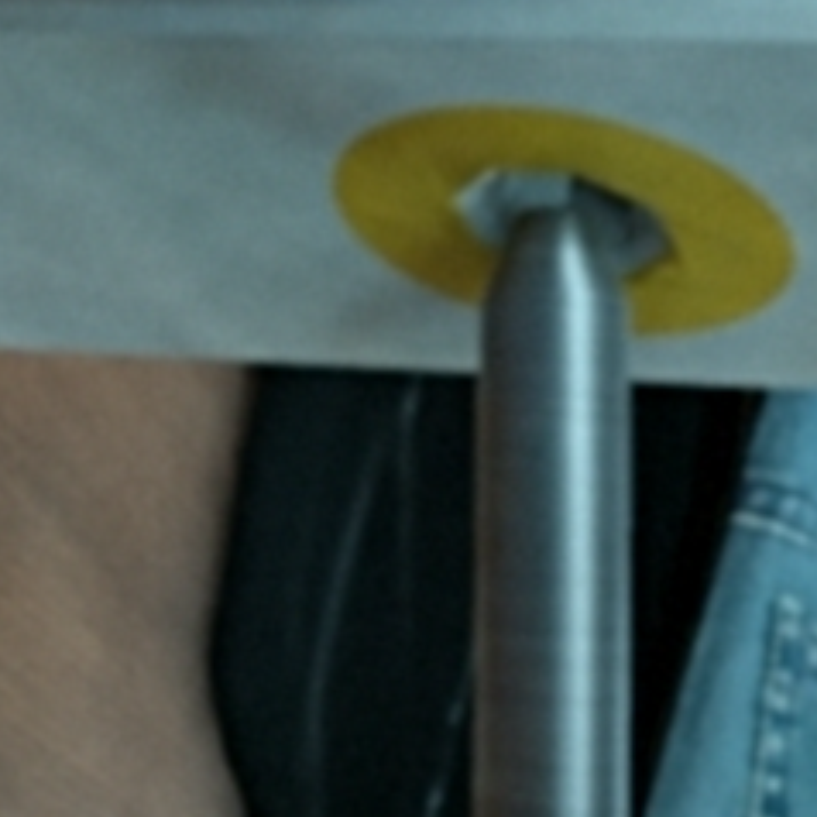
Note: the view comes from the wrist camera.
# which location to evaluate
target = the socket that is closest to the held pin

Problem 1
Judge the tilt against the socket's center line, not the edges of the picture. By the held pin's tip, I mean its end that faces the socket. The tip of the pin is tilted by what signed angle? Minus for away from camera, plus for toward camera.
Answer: +15°
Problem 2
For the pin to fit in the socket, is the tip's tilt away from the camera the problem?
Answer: No
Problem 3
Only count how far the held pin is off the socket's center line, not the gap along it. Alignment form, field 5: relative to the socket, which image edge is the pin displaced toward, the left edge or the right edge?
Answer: Left edge
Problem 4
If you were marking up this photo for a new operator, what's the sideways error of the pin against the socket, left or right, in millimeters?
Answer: Left, 0.6 mm
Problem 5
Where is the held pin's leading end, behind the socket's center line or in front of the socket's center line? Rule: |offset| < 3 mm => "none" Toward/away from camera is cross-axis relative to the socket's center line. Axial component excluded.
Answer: In front
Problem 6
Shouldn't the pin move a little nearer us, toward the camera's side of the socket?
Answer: No
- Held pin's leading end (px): [555, 211]
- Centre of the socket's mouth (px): [563, 228]
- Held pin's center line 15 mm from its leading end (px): [553, 492]
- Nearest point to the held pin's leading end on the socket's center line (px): [559, 250]
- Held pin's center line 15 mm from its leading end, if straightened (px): [505, 470]
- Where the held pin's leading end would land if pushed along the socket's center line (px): [559, 189]
